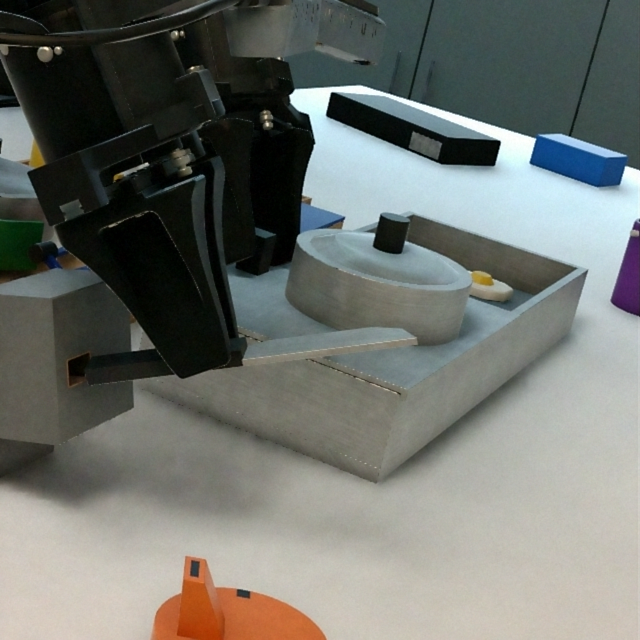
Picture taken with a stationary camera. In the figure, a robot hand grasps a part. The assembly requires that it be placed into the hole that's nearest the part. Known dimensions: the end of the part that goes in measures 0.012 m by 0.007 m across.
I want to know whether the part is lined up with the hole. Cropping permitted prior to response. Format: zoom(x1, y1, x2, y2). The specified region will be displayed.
zoom(40, 310, 180, 450)
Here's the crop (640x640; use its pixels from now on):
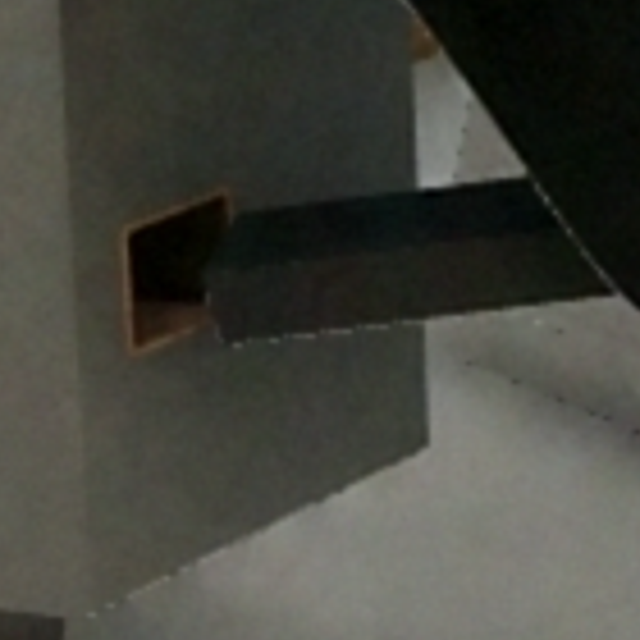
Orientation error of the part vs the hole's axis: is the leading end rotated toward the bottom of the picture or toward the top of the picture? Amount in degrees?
down, 12°
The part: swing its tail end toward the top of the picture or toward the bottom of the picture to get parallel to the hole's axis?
down
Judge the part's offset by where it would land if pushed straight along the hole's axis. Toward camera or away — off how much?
2.2 mm toward the camera.
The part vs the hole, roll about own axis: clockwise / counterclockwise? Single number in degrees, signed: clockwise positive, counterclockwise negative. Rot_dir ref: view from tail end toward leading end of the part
-13
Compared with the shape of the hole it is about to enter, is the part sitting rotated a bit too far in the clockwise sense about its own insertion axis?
No
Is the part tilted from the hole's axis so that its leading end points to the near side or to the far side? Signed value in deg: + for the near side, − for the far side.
12
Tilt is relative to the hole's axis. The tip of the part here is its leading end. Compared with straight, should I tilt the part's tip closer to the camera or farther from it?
Farther from the camera.
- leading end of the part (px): (228, 278)
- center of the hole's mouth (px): (180, 270)
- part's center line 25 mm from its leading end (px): (510, 243)
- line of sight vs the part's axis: 70°
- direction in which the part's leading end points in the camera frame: [-0.98, 0.13, 0.18]
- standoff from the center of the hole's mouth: 6.2 mm
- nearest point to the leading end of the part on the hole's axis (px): (242, 277)
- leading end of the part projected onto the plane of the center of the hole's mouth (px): (165, 272)
